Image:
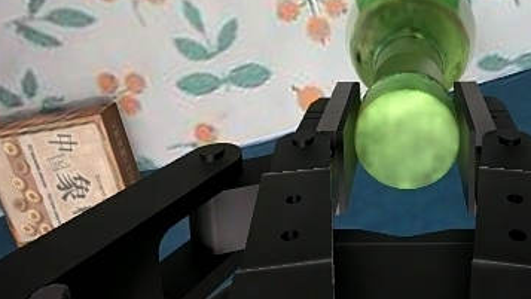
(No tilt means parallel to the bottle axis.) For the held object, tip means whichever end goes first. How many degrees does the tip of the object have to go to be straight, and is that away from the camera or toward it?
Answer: 5°, toward the camera
